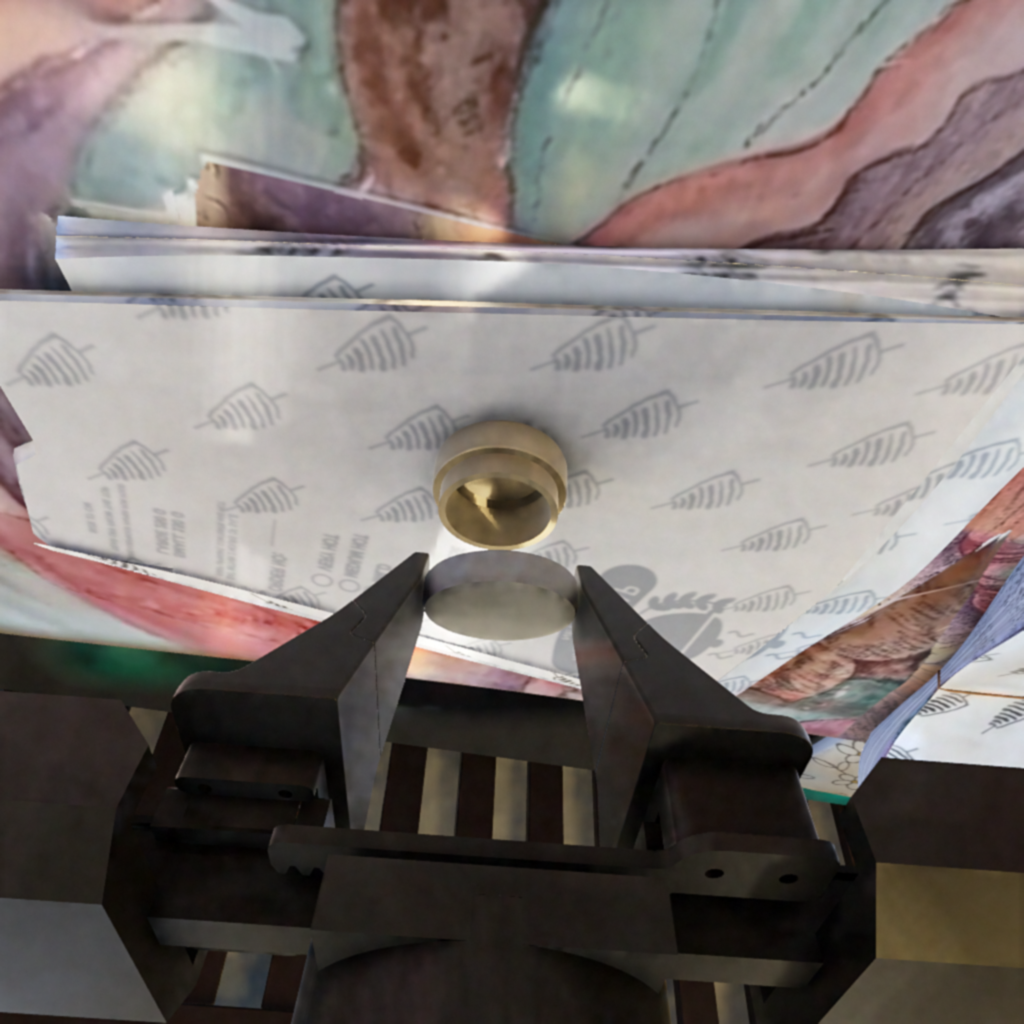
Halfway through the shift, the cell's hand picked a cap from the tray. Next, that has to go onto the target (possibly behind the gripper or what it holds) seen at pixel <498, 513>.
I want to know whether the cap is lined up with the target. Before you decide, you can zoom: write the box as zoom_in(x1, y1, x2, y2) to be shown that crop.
zoom_in(370, 470, 610, 710)
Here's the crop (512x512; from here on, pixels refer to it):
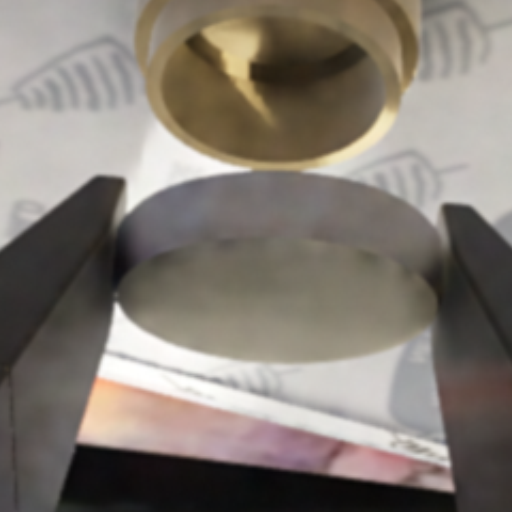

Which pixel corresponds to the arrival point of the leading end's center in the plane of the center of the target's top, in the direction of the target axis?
[287, 95]

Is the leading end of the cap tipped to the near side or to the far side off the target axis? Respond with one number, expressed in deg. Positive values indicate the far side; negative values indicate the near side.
-9.7

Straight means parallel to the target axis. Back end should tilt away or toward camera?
toward

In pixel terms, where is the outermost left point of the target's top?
[143, 86]

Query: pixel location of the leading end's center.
[279, 244]

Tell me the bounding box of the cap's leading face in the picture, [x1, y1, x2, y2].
[117, 167, 442, 308]

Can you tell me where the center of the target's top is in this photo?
[273, 93]

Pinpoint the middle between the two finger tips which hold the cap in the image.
[294, 211]

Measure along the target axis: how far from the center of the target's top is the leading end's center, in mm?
23.8 mm

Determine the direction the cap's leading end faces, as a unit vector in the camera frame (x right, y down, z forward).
[0.03, -0.86, 0.51]

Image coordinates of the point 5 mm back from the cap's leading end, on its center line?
[277, 282]

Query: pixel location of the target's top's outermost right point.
[402, 101]

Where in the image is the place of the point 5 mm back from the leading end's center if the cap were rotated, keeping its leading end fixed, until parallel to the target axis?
[277, 278]
